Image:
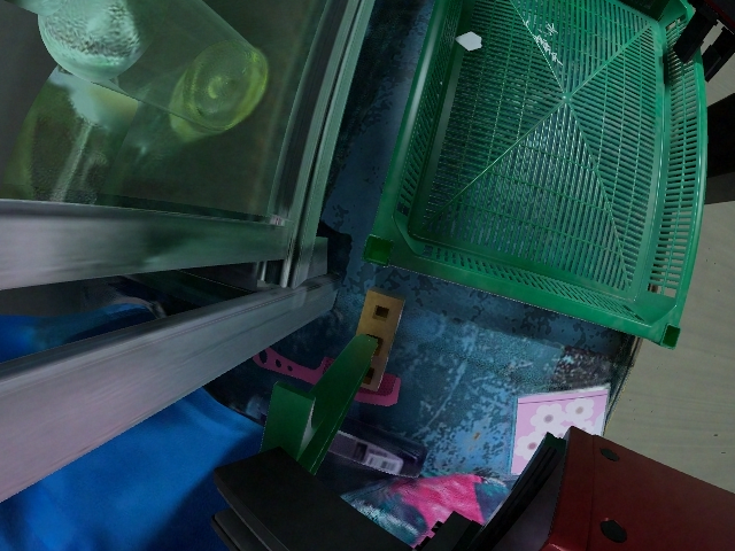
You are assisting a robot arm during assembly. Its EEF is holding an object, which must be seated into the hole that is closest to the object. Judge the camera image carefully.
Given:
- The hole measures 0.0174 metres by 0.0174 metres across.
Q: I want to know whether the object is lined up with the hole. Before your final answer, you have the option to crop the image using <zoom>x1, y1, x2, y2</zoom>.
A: <zoom>300, 280, 420, 400</zoom>
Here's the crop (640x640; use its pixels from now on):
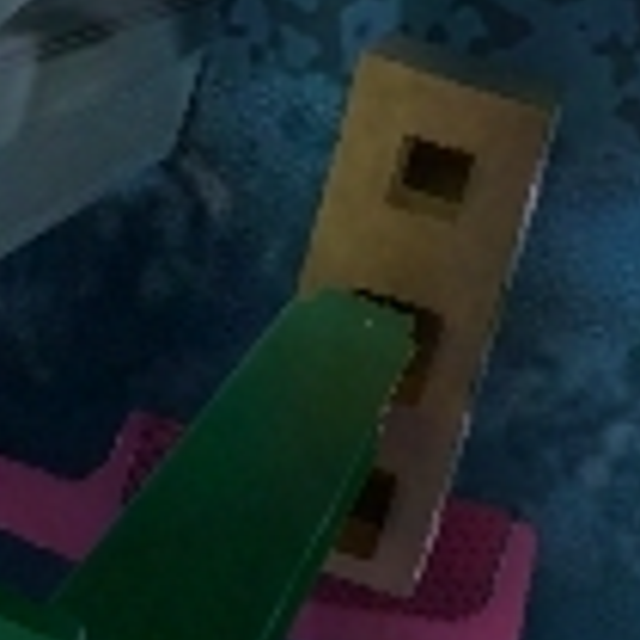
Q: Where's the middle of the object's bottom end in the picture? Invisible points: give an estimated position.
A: (354, 344)
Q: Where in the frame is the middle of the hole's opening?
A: (382, 347)
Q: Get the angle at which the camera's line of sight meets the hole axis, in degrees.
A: 20
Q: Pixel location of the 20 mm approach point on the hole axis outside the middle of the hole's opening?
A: (359, 383)
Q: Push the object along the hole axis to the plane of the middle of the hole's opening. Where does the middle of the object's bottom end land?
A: (361, 335)
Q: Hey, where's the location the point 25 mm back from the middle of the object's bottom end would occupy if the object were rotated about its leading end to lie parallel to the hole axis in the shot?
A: (321, 390)
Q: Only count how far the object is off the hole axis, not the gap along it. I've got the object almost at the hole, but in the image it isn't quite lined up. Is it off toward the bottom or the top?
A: top
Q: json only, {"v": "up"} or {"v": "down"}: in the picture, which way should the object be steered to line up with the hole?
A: {"v": "down"}
